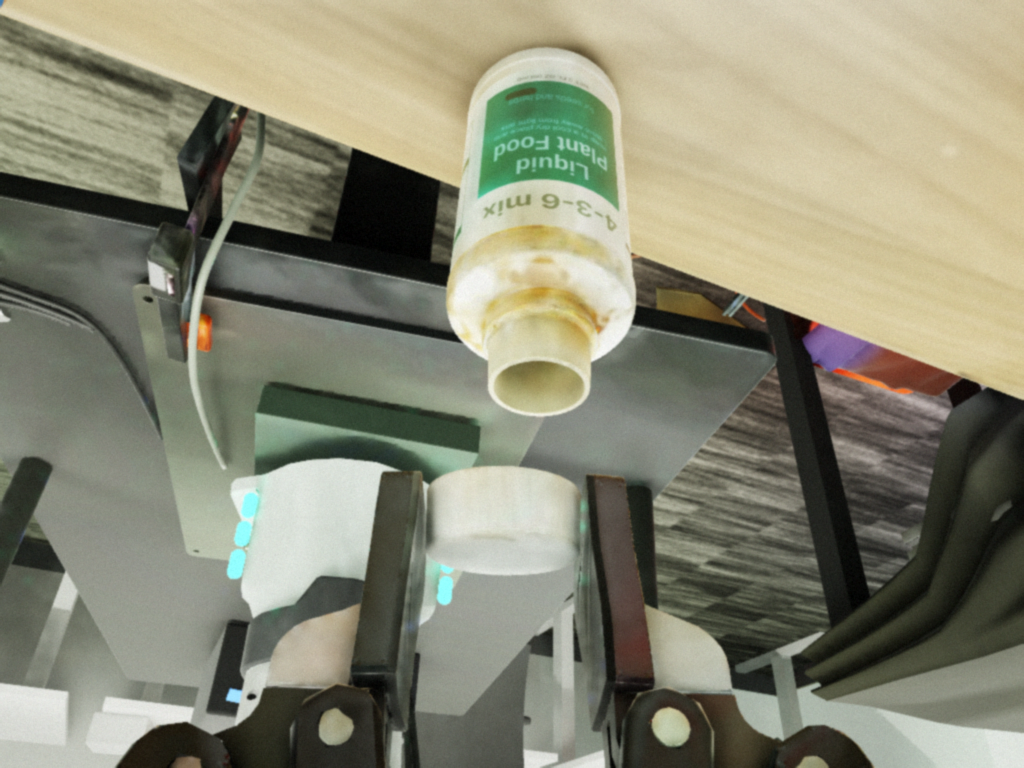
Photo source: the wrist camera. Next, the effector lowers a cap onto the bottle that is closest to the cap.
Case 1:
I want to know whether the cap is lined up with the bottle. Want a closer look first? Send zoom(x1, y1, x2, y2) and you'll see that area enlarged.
zoom(260, 160, 730, 630)
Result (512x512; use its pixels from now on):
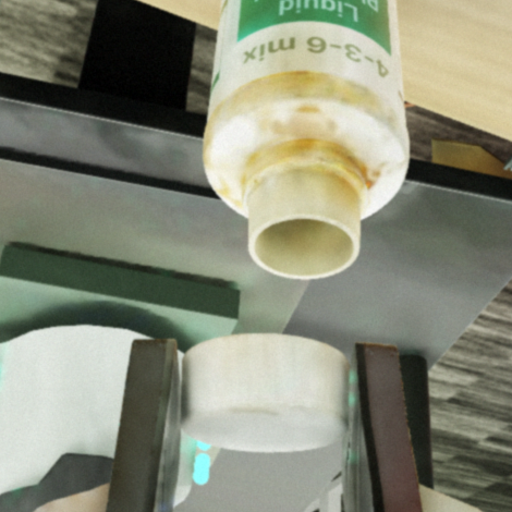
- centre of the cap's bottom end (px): [265, 363]
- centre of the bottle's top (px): [303, 249]
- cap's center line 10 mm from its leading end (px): [264, 423]
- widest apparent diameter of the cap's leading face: 167 px
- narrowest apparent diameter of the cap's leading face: 59 px
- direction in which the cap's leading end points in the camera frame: [0.02, -0.88, 0.47]
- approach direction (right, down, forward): [0.03, -0.81, 0.58]
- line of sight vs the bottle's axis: 55°
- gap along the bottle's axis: 29.5 mm
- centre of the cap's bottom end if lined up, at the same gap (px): [302, 390]
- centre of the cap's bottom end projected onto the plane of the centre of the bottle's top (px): [271, 218]

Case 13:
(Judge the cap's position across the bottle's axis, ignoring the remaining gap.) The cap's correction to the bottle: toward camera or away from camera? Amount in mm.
Away from camera, 9.6 mm.

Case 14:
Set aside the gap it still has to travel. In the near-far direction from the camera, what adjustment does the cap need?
Move it farther from the camera.

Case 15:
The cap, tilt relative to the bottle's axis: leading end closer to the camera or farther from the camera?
closer

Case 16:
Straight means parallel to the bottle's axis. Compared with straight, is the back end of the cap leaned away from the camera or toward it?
Away from the camera

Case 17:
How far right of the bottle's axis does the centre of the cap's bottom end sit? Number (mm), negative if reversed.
-6.2

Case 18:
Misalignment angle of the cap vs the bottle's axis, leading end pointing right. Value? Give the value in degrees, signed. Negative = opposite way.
-1
